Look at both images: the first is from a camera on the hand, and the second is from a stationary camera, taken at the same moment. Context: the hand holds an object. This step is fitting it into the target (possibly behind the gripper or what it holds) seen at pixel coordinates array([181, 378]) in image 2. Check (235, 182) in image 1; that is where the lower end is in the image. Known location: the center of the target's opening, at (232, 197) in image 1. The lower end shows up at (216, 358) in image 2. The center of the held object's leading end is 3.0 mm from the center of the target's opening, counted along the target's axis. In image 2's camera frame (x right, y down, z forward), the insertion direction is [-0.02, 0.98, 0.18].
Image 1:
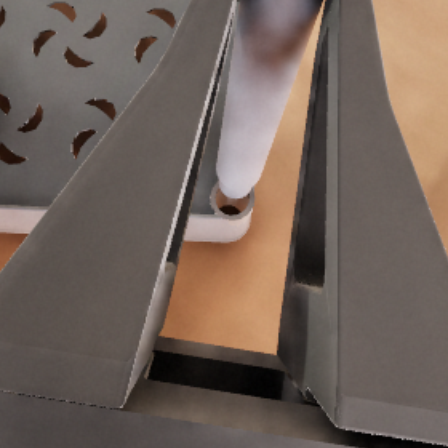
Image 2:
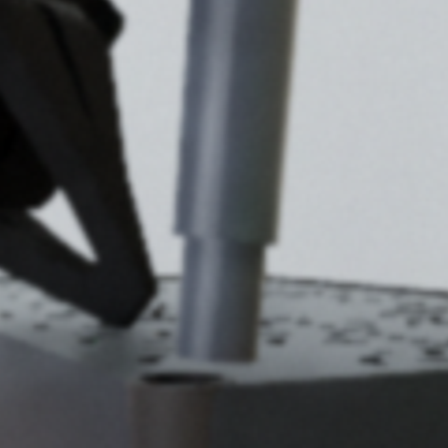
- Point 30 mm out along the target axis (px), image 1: (235, 182)
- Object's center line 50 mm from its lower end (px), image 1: (246, 138)
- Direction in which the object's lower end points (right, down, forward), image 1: [-0.10, 0.40, 0.91]
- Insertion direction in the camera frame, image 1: [-0.08, 0.32, 0.94]
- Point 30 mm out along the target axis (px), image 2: (179, 177)
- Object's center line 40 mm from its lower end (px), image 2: (237, 90)
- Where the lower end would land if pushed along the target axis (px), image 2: (216, 377)
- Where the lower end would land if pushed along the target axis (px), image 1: (235, 183)
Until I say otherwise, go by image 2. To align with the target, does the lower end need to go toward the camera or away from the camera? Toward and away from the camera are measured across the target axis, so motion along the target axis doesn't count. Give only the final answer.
Toward
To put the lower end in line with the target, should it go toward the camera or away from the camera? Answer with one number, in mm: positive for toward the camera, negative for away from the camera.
1.5
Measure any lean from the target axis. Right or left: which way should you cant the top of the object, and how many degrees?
Left, 5 degrees
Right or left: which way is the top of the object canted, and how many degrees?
Right, 5 degrees
